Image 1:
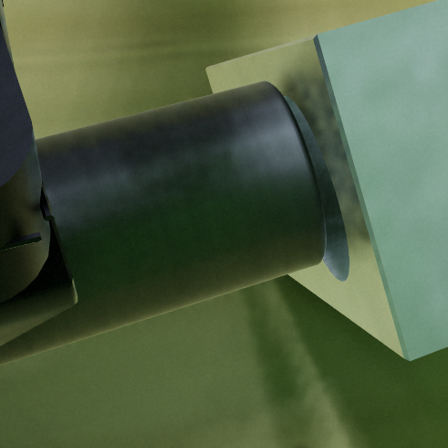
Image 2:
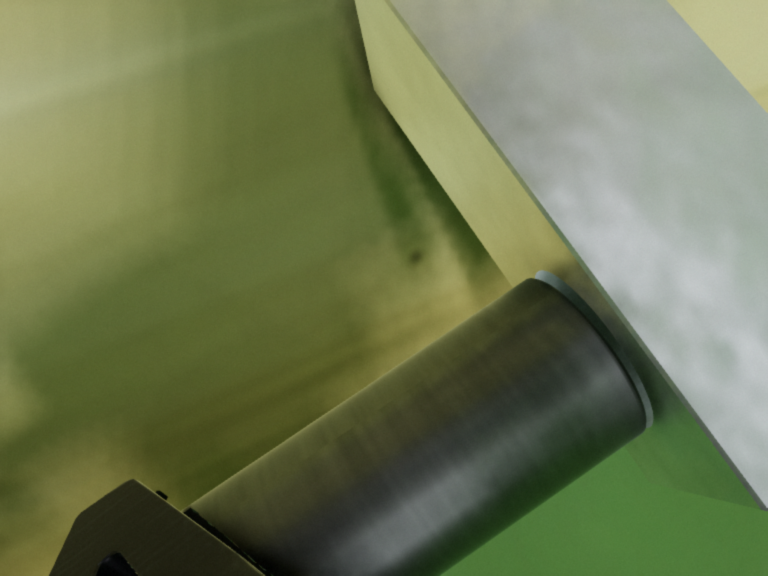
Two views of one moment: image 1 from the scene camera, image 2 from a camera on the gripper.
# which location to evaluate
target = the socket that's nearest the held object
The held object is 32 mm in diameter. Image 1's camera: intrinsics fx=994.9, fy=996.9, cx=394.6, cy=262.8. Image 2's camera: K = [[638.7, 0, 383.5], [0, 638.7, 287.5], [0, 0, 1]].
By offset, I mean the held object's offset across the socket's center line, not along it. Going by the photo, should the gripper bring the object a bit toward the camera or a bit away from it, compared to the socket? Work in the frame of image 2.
A bit away from the camera, 4 mm.
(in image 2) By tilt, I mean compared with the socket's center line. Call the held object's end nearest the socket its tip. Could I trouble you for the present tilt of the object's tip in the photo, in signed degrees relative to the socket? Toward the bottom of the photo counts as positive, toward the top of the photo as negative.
-1.7°
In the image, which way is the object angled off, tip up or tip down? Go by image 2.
Tip up
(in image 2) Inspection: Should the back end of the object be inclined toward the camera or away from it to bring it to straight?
The back end should be inclined 1.7° away from the camera.
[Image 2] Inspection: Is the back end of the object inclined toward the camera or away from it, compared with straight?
The back end is inclined 1.7° toward the camera.
